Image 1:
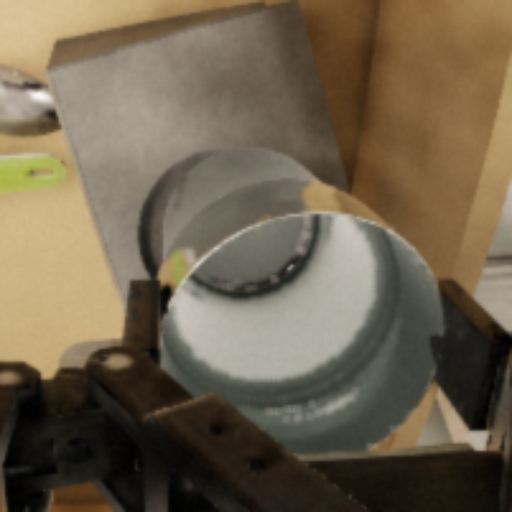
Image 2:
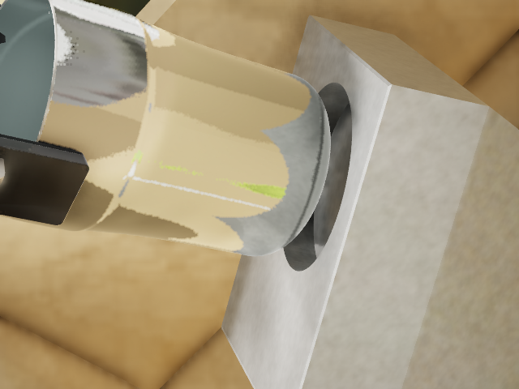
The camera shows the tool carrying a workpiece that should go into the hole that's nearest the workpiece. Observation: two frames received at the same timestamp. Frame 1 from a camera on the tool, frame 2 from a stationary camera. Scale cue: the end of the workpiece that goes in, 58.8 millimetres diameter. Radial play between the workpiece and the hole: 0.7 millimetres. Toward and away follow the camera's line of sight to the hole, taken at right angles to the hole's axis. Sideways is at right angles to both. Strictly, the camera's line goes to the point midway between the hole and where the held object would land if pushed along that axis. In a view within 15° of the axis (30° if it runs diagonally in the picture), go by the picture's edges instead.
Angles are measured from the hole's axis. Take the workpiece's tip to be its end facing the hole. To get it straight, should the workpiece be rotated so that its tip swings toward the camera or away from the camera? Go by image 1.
Toward the camera
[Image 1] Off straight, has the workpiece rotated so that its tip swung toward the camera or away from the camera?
Away from the camera
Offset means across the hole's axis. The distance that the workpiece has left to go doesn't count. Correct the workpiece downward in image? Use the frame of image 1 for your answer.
Yes
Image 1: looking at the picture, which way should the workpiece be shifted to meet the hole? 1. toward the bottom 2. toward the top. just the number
1
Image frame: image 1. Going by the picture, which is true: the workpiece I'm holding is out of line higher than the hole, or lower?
higher
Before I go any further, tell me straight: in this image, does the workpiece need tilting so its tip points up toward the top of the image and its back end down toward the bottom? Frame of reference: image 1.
No
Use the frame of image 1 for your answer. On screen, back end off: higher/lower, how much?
Lower, 12°
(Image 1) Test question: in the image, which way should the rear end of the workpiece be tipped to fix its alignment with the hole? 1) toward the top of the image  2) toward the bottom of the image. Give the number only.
1
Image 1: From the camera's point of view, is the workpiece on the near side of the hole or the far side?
The far side.
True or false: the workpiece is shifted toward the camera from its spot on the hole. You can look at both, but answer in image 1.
False
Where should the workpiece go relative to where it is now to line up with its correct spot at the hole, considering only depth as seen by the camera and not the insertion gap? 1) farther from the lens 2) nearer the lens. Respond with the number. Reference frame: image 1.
2
